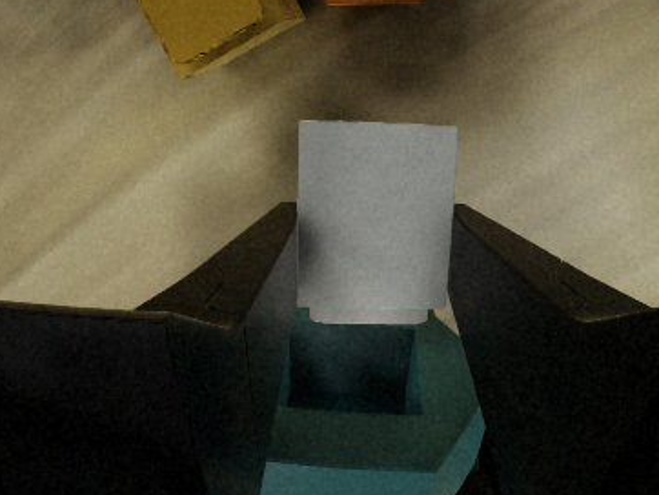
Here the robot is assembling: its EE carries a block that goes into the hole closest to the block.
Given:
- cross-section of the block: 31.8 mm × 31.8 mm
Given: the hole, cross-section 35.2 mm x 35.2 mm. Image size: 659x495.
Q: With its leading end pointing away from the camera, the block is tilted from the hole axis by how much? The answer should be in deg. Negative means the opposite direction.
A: -11
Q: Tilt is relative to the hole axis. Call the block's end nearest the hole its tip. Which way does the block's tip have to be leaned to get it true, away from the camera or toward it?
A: Away
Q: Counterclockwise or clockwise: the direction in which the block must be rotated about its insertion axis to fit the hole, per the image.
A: clockwise
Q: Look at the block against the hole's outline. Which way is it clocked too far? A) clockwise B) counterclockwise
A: B
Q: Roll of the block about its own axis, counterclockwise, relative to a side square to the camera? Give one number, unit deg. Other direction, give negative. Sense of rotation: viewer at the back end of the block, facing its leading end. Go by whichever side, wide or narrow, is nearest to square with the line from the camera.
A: +5
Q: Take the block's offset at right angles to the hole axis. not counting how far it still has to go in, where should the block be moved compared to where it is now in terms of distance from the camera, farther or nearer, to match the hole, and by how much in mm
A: nearer, 3.8 mm
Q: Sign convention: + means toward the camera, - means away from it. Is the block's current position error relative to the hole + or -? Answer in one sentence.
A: The error is -.
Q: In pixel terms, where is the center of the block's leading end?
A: [365, 303]
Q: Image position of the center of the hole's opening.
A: [348, 364]
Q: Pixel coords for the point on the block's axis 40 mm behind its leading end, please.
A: [372, 135]
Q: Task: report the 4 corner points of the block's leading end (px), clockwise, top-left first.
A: [312, 285], [411, 287], [429, 325], [308, 323]
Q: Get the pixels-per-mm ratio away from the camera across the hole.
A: 2.4
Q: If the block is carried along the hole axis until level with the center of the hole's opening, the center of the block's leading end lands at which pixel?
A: [361, 356]
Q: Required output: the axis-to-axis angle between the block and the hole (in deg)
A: 11°
